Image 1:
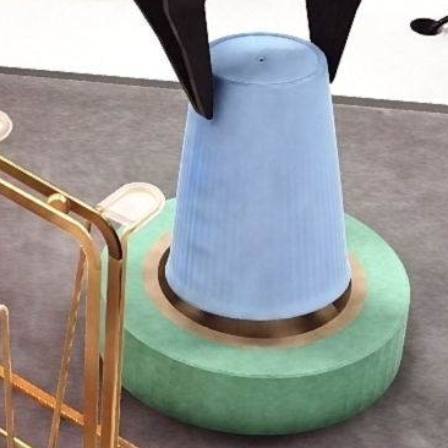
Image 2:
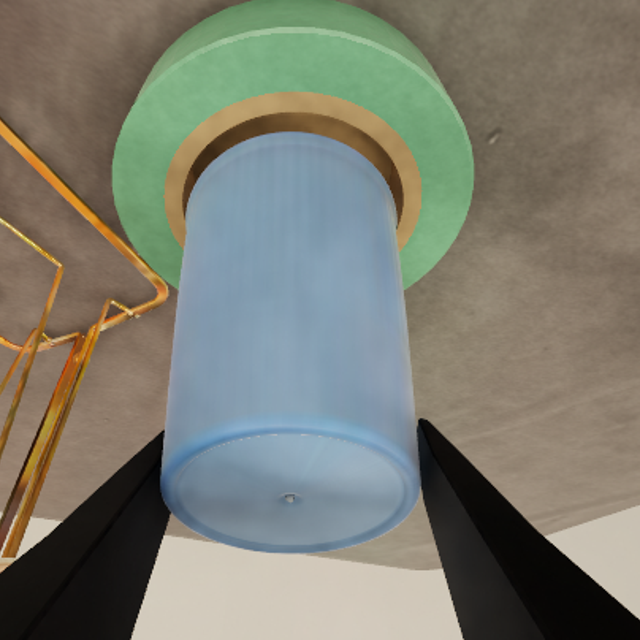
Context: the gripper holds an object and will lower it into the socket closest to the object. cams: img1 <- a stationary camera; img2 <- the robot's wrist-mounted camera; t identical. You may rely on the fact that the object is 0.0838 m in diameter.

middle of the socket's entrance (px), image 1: (254, 277)
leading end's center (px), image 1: (258, 272)
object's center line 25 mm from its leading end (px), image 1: (258, 224)
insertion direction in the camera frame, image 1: [-0.09, 0.80, 0.59]
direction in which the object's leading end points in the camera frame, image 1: [-0.02, 0.87, 0.50]
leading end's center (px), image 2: (291, 231)
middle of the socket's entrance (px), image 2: (292, 214)
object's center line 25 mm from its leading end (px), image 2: (290, 269)
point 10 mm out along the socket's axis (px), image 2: (293, 230)
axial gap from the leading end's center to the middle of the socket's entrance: 0.0059 m
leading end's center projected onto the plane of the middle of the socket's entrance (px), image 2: (290, 222)
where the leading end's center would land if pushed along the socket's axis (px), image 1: (257, 283)
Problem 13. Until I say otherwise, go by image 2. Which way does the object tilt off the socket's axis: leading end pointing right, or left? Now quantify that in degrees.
1 deg right
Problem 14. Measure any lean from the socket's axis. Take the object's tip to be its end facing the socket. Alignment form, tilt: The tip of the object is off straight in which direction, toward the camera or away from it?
The tip is off straight by 8° away from the camera.
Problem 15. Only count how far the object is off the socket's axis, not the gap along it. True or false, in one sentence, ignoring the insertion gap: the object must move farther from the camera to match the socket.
False, it must not move farther from the camera.
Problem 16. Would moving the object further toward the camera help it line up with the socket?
Yes
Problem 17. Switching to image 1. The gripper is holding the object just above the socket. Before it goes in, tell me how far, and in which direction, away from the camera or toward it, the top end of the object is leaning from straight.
6 degrees, away from the camera
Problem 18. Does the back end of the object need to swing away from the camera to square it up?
No
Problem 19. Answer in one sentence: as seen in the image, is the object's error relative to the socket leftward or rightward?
Its error is rightward.
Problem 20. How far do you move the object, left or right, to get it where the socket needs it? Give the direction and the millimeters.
1.3 mm left
